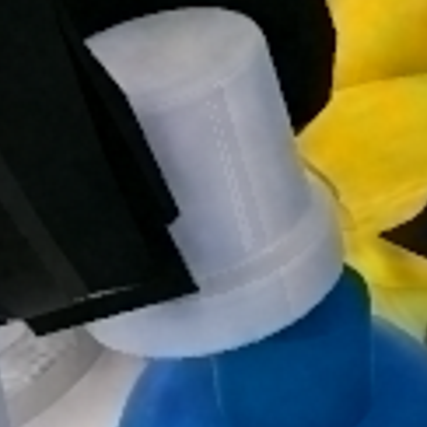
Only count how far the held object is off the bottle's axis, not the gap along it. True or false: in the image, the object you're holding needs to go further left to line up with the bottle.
False

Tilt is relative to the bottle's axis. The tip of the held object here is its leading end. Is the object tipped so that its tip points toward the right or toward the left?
Its tip points toward the right.

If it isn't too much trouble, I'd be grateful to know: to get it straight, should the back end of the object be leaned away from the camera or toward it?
Toward

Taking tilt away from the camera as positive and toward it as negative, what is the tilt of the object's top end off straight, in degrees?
+2.8°

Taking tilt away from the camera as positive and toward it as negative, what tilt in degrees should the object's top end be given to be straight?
-2.8°

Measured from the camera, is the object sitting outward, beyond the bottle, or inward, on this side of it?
Inward

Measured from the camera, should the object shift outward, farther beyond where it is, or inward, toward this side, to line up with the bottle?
Outward
